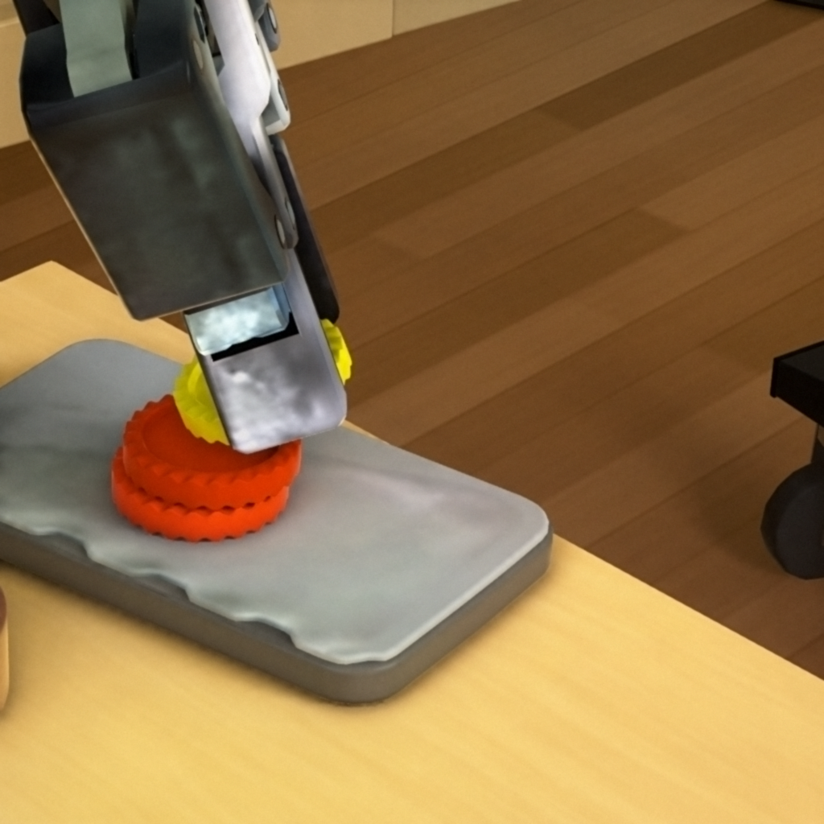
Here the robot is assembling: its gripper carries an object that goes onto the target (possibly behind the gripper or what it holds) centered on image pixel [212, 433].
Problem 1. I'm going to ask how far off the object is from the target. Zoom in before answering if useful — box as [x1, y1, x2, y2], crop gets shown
[130, 120, 580, 570]
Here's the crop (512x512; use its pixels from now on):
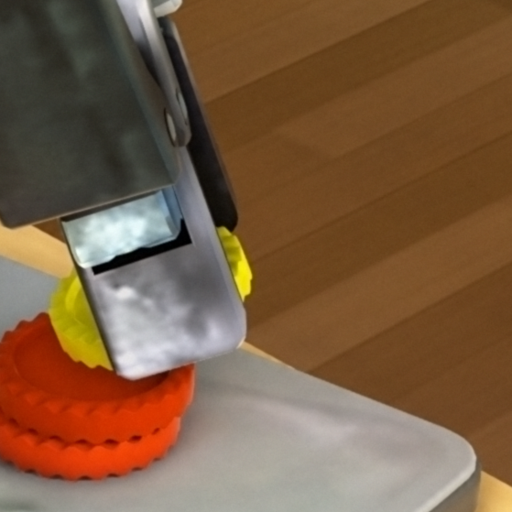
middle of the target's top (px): (93, 356)
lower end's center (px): (156, 309)
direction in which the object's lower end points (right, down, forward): [0.31, 0.79, 0.52]
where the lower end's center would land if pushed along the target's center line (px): (155, 353)
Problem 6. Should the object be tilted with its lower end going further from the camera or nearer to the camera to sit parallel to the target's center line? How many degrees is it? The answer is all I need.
nearer, 1.0 degrees
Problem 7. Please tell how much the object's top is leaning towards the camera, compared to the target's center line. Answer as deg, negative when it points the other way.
1.0
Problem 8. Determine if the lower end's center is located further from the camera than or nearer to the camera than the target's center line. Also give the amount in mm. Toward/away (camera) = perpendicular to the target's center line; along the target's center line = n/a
further, 1 mm
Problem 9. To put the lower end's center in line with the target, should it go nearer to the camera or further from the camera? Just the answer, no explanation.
nearer
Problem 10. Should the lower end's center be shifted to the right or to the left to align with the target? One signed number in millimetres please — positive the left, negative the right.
10
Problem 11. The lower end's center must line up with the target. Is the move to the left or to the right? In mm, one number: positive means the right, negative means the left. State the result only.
-10
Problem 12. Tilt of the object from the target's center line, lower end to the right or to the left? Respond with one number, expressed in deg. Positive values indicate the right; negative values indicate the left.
20.4
